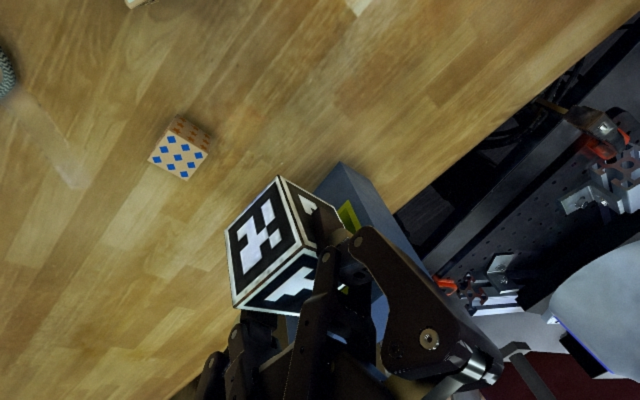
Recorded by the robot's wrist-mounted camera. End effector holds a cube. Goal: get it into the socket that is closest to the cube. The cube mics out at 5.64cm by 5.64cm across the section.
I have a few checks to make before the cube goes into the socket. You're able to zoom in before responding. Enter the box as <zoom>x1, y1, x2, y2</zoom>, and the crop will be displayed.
<zoom>170, 150, 420, 400</zoom>
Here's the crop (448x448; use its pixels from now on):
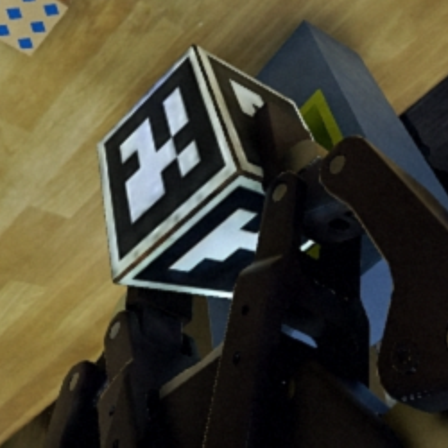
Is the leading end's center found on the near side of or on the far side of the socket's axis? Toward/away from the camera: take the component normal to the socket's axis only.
near side
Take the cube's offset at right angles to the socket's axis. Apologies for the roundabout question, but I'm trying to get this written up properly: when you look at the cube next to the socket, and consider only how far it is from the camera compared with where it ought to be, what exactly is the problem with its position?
It's too close to the camera
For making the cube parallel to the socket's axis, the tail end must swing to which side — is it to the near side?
no
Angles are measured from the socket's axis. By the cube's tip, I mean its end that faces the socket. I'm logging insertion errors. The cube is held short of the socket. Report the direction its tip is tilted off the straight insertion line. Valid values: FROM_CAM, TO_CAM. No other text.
FROM_CAM
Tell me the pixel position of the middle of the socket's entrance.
(289, 192)
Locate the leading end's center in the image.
(269, 195)
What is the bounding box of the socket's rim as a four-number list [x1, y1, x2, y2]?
[238, 102, 360, 293]
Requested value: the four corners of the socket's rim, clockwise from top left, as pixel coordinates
(315, 102), (360, 204), (261, 293), (238, 184)
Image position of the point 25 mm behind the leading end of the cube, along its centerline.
(224, 179)
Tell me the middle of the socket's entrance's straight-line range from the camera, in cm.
21.6 cm
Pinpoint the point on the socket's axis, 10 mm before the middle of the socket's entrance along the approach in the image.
(271, 185)
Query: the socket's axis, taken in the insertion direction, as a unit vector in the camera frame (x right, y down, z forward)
[0.77, 0.39, 0.51]
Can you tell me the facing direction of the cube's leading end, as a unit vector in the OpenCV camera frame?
[0.64, 0.37, 0.67]
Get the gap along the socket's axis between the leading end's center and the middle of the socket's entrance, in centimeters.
1.60
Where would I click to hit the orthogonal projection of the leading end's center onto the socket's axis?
(260, 181)
